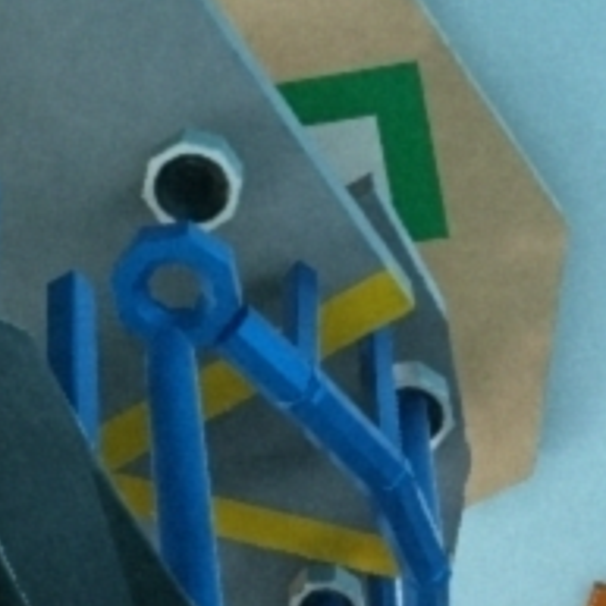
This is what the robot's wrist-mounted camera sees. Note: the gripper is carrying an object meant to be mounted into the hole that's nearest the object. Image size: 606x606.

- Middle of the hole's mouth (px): (173, 294)
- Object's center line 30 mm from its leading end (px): (184, 522)
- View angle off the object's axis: 41 deg
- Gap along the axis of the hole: 13.7 mm
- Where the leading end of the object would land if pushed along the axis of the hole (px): (175, 282)
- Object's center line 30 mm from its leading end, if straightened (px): (144, 468)
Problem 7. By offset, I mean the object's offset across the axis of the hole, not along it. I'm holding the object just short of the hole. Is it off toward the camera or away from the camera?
It's off toward the camera.
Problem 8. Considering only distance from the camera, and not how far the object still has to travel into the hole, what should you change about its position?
Move it farther from the camera
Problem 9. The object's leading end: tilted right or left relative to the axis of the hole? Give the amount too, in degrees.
Left, 10 deg
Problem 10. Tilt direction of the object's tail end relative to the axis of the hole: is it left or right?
Right
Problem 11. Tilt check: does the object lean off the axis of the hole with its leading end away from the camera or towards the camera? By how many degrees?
Towards, 12 deg
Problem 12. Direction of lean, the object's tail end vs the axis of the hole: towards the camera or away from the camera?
Away
